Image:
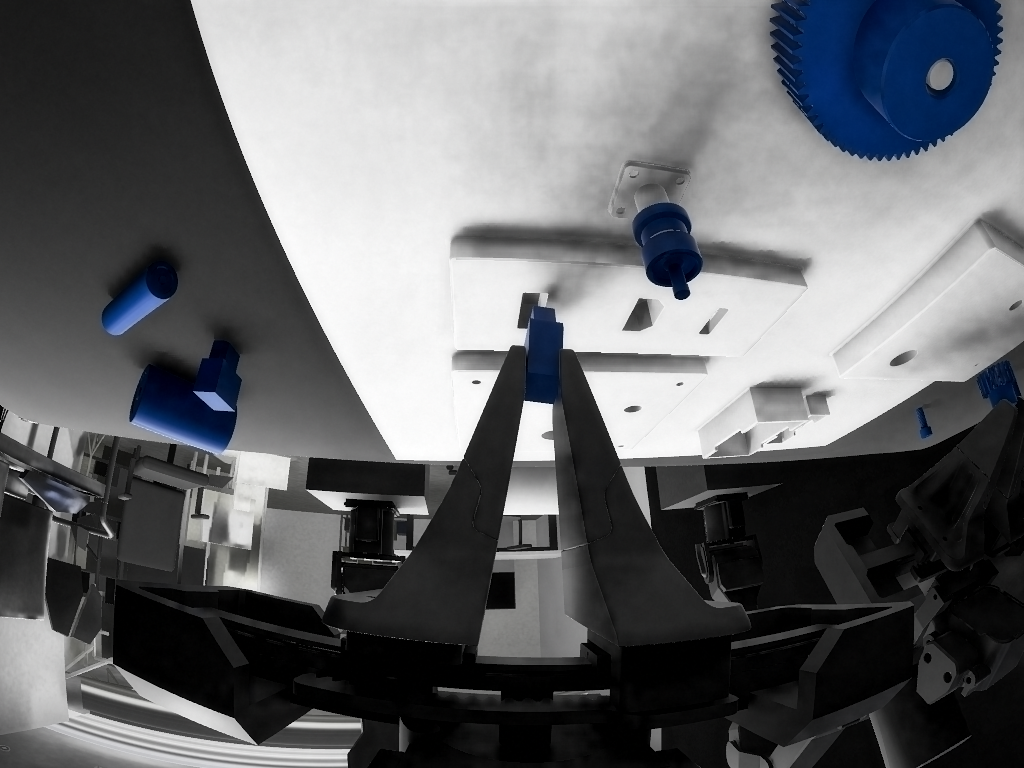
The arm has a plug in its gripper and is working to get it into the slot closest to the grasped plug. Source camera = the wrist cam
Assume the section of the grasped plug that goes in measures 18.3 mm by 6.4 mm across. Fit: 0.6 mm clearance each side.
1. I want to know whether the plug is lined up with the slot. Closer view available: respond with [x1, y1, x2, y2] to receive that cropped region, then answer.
[450, 230, 670, 450]
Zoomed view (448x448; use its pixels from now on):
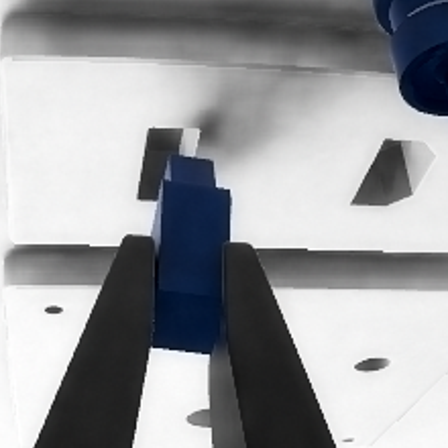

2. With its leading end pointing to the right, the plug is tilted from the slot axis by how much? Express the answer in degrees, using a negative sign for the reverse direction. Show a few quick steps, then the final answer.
Leading end at (179, 209)
20 mm back along its center line: (184, 293)
If it were straight, that would be at (187, 331)
The difference has a component of 1.5 px to the left
At about 7.41 px/mm, that's 1.5 / 7.41 = 0.2 mm
Its tail end leans asin(0.2 / 20) = 1° that way, so its leading end points to the right
Answer: 1

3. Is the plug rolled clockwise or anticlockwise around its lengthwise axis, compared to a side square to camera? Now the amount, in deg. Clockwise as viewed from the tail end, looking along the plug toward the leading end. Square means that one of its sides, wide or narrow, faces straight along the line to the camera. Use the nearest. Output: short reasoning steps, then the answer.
Across its leading end, its midline runs from (158, 206) to (200, 212)
Square to the camera, that would run from (158, 210) to (201, 208)
So it's rolled about 13° clockwise
Answer: 13° clockwise

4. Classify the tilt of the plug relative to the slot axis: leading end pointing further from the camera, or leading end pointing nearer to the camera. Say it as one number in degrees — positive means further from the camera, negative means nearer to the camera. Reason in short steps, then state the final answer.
If it were straight, the plug would be seen about 58° from end-on
It's seen about 33° from end-on
Its tail end leans 58 - 33 = 25° nearer to the camera, so its leading end points further from the camera
Answer: 25

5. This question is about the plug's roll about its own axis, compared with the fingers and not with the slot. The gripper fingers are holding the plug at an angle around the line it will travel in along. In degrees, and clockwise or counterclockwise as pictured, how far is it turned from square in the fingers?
6 degrees, clockwise

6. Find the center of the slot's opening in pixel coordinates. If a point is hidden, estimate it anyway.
(166, 167)

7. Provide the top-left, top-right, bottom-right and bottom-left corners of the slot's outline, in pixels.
(148, 127), (200, 129), (182, 201), (136, 200)

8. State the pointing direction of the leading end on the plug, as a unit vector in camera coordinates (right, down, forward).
[0.02, -0.64, 0.77]

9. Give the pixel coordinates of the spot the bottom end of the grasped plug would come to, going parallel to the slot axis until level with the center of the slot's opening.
(176, 166)

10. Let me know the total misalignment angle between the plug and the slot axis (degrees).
25
